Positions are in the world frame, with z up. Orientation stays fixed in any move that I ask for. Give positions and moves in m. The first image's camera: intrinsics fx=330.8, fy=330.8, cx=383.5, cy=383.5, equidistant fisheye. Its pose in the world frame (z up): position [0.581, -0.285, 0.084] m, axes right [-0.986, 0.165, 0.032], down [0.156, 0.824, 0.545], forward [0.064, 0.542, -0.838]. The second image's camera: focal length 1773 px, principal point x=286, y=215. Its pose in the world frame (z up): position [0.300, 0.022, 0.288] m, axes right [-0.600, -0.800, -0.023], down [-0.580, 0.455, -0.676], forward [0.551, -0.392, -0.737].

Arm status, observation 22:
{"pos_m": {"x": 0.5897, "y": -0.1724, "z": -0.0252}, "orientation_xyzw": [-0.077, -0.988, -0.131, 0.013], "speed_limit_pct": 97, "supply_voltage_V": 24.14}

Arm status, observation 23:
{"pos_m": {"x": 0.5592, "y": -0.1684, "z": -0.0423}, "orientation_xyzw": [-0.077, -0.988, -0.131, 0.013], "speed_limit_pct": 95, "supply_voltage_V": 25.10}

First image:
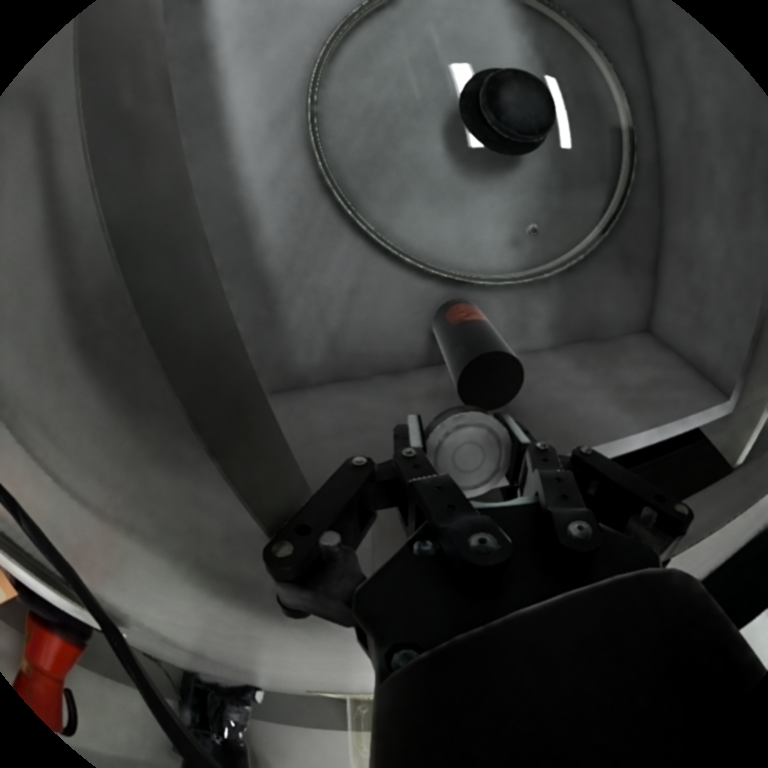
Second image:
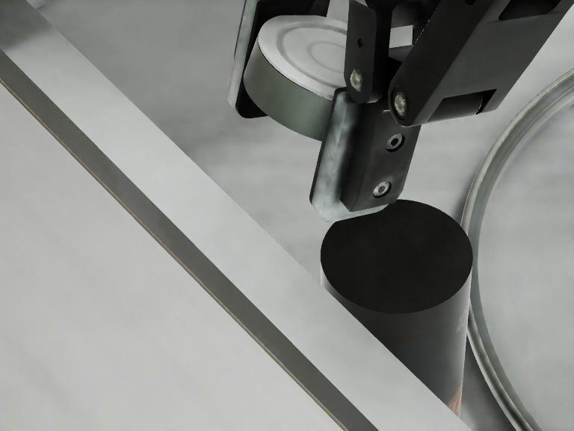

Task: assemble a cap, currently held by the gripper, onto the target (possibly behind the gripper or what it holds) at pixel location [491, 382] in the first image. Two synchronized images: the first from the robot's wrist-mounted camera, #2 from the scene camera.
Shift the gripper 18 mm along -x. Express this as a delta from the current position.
{"x": -0.0180, "y": 0.0000, "z": 0.0000}
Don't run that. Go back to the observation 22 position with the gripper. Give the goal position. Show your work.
Now at {"x": 0.5592, "y": -0.1684, "z": -0.0423}
Move by {"x": 0.0305, "y": -0.0040, "z": 0.0171}
x: 0.5592 + 0.0305 = 0.5897
y: -0.1684 - 0.0040 = -0.1724
z: -0.0423 + 0.0171 = -0.0252
So: {"x": 0.5897, "y": -0.1724, "z": -0.0252}
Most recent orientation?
[-0.077, -0.988, -0.131, 0.013]
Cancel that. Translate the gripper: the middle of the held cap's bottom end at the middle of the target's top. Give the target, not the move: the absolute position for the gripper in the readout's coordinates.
{"x": 0.5333, "y": -0.1736, "z": -0.0822}
